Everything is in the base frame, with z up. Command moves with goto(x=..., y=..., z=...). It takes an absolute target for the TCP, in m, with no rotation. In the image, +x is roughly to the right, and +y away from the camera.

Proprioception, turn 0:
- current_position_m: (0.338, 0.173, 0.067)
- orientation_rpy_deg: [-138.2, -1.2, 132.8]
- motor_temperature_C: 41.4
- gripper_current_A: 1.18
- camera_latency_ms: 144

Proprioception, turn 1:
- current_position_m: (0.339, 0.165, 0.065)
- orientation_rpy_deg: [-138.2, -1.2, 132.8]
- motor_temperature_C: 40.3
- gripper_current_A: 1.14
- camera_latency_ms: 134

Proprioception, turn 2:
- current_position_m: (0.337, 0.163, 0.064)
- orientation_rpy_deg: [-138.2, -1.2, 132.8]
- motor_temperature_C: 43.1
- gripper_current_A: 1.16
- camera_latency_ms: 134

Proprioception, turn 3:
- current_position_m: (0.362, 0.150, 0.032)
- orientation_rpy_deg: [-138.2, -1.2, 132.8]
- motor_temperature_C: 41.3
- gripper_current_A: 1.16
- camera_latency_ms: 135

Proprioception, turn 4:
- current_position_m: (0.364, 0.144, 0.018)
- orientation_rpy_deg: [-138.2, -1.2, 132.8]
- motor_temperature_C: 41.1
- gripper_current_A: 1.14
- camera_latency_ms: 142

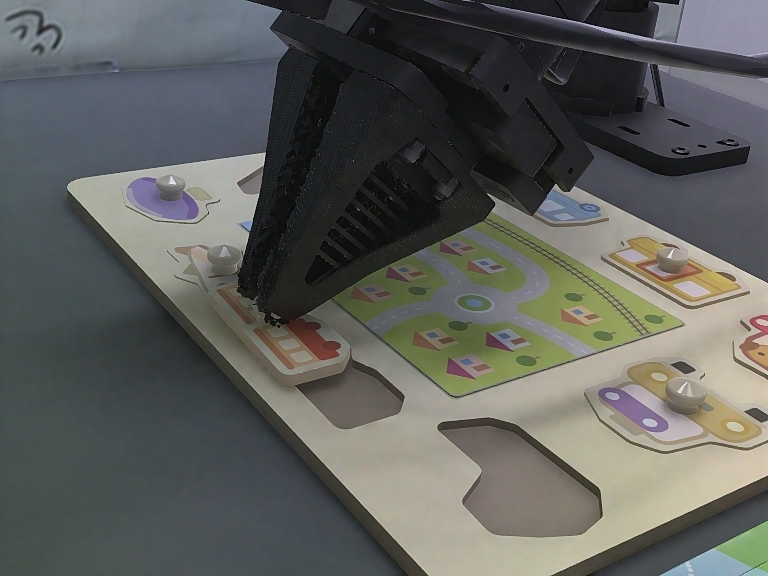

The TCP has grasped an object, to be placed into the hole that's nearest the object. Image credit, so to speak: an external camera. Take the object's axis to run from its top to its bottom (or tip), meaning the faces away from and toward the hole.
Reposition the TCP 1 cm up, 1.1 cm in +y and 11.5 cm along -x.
goto(x=0.249, y=0.155, z=0.028)
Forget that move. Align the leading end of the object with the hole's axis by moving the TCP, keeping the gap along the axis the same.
goto(x=0.383, y=0.127, z=0.018)
